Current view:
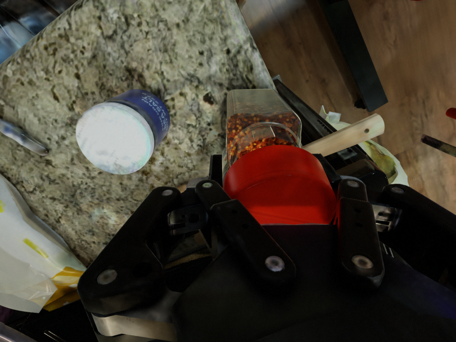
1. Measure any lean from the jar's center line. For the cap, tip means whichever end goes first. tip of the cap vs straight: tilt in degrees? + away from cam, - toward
-11°
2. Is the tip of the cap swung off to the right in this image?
Yes.
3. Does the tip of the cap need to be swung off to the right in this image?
No.
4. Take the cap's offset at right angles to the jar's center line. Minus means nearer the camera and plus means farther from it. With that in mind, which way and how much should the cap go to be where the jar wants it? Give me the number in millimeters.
+6 mm
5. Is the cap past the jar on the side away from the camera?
No
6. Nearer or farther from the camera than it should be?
nearer
